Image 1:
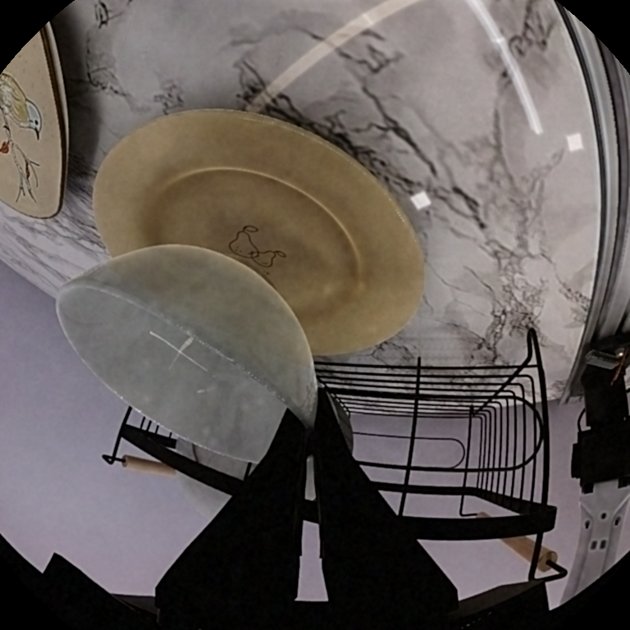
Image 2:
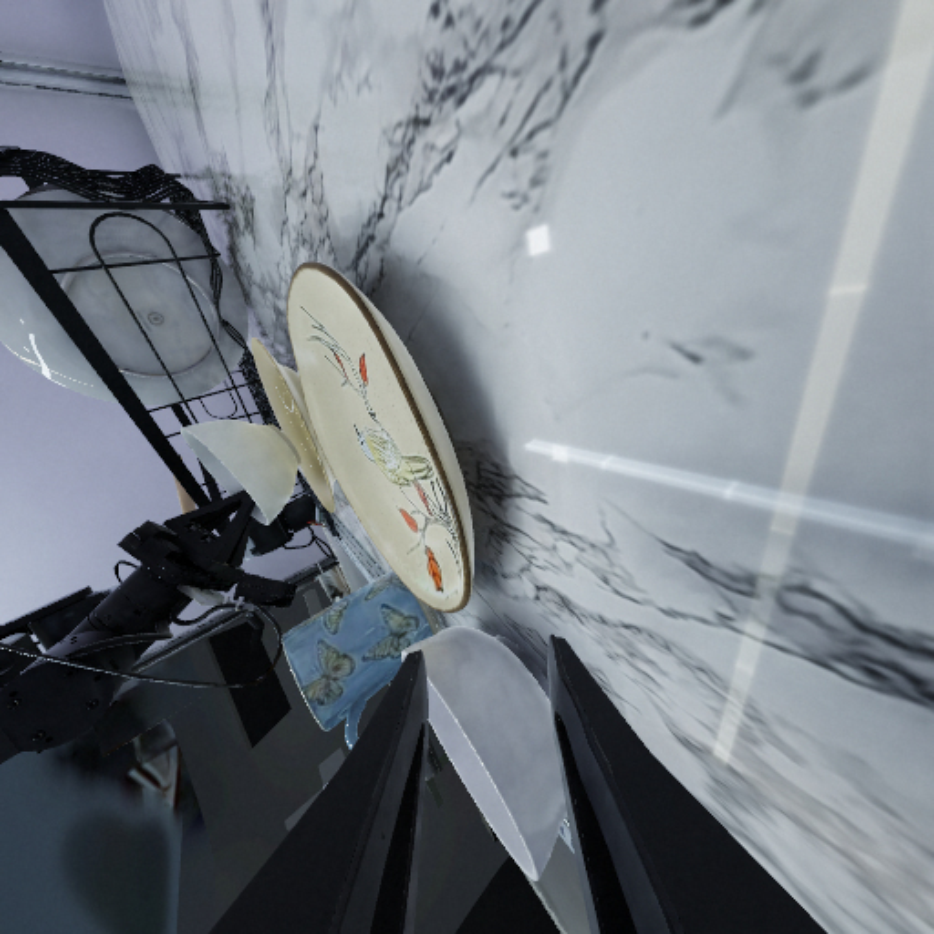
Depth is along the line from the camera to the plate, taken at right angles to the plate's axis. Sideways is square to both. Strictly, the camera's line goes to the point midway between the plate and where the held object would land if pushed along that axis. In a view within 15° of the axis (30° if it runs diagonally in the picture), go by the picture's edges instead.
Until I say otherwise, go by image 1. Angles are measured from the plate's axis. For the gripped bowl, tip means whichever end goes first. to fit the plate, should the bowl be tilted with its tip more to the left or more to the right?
left
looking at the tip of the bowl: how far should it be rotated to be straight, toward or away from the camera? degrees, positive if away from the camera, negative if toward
-14.0°
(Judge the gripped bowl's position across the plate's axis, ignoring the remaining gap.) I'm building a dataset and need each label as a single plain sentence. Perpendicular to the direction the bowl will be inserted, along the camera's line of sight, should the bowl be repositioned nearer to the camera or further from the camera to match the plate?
It should be repositioned further from the camera.
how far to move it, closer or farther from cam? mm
farther, 10 mm
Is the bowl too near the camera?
Yes
